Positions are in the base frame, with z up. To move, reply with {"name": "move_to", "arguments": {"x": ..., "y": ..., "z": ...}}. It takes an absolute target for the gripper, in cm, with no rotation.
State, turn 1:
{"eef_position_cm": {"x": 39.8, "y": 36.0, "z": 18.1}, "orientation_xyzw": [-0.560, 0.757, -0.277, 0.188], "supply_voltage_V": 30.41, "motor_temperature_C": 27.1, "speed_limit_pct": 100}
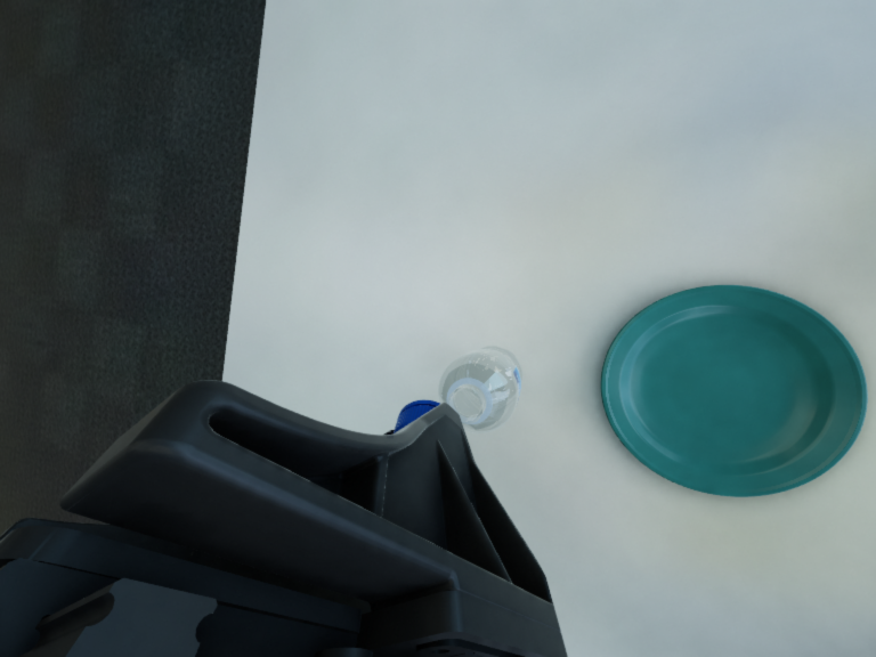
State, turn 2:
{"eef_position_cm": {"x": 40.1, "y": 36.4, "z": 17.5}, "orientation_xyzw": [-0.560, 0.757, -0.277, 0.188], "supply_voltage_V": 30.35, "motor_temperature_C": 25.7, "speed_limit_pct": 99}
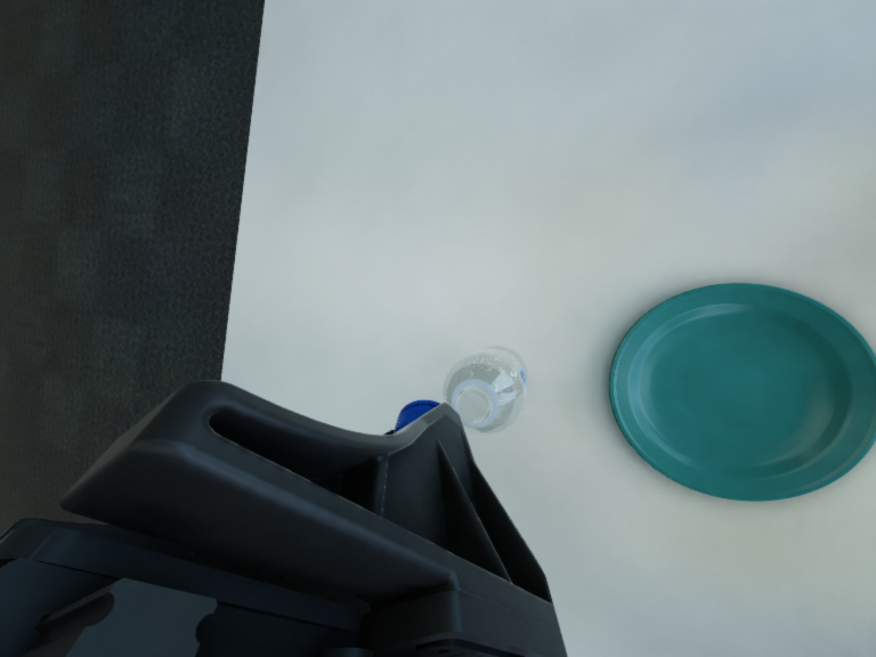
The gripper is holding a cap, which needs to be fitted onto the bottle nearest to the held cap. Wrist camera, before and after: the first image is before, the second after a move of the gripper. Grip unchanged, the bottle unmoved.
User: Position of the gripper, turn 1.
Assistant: {"x": 39.8, "y": 36.0, "z": 18.1}
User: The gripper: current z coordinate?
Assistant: 17.5
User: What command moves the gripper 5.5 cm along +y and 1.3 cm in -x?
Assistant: {"name": "move_to", "arguments": {"x": 38.8, "y": 41.9, "z": 17.5}}
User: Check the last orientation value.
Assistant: [-0.560, 0.757, -0.277, 0.188]
